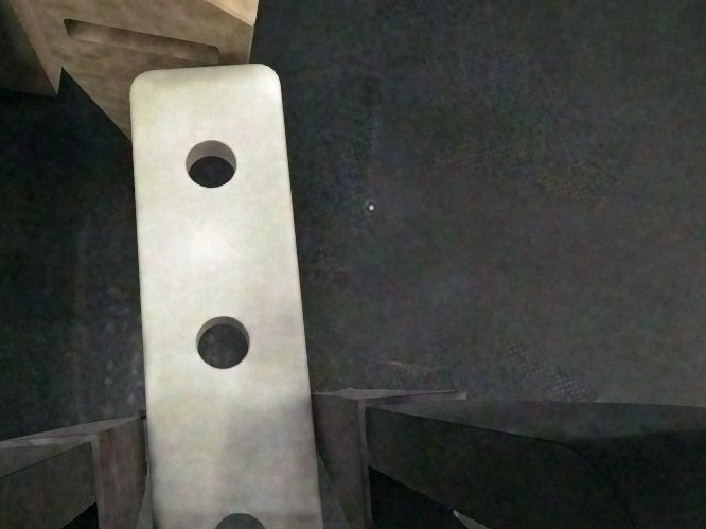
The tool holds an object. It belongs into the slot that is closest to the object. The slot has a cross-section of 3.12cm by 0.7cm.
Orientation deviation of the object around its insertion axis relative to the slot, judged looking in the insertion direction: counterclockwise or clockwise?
counterclockwise
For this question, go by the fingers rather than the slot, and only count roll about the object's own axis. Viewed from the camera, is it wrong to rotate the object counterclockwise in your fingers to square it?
No
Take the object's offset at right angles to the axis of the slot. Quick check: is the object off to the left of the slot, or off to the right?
It's off to the right.
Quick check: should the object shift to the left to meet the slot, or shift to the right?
It should shift to the left.
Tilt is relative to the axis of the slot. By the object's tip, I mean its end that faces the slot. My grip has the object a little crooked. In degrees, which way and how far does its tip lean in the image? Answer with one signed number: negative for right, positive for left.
11.2°
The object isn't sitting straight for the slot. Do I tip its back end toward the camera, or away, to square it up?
Away
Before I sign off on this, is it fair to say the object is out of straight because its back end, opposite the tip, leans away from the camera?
No
